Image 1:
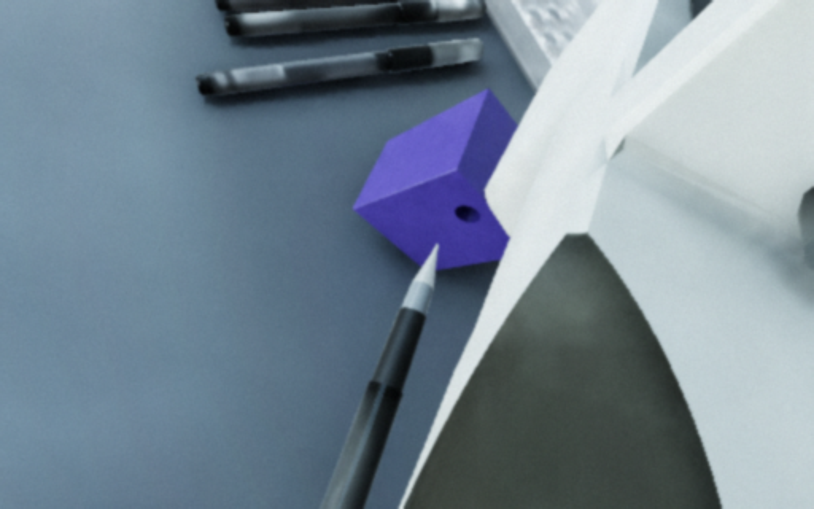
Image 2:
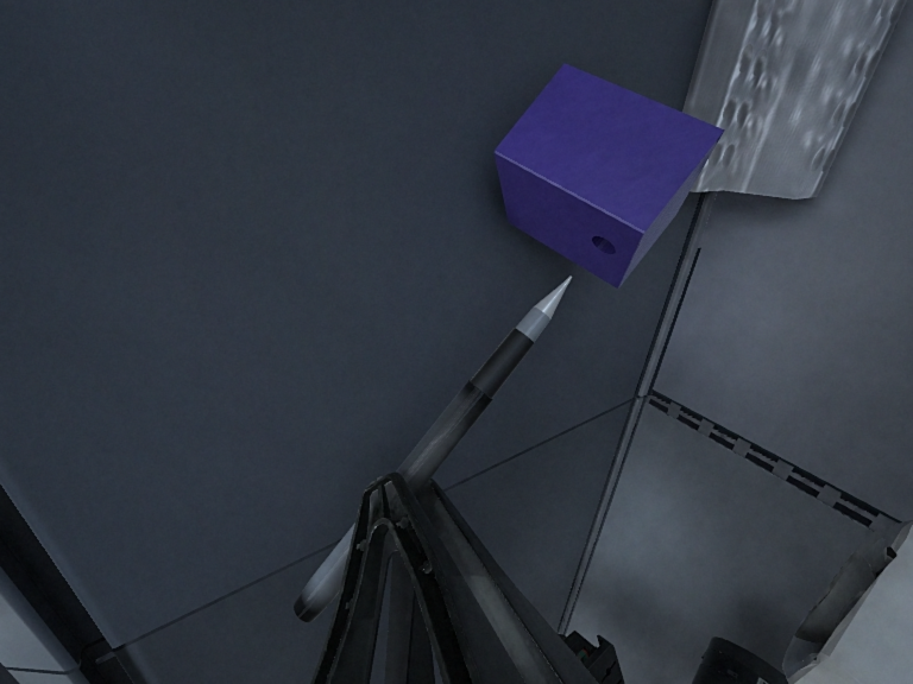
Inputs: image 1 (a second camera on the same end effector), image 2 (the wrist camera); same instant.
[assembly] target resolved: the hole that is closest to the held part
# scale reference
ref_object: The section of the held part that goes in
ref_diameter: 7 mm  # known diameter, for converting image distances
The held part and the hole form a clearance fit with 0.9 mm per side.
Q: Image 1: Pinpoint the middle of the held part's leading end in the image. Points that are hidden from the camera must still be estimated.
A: x=437, y=244
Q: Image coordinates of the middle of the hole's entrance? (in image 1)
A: x=467, y=214
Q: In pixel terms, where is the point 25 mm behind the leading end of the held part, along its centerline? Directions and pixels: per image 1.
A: x=411, y=317
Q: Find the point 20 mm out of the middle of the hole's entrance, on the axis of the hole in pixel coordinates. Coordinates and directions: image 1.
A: x=450, y=263
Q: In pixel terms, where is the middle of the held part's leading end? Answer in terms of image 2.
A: x=571, y=276
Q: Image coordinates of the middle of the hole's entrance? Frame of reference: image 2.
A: x=603, y=245
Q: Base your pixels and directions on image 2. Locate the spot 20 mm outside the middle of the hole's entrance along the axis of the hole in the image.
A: x=567, y=291
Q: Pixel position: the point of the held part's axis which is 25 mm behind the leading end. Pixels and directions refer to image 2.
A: x=522, y=338
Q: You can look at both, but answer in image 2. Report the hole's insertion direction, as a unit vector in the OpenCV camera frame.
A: [0.62, -0.78, 0.03]
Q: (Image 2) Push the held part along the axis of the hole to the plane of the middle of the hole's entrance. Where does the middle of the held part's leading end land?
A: x=604, y=234
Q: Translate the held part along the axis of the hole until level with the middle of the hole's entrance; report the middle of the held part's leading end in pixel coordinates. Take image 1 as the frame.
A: x=453, y=202
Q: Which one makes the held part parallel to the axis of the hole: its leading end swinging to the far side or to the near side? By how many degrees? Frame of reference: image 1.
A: 2 deg to the far side
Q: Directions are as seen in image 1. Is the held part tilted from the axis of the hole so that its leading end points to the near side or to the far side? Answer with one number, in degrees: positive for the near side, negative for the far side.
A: 2
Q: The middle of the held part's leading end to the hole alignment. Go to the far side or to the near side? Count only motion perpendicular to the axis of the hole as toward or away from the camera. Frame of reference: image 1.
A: Far side
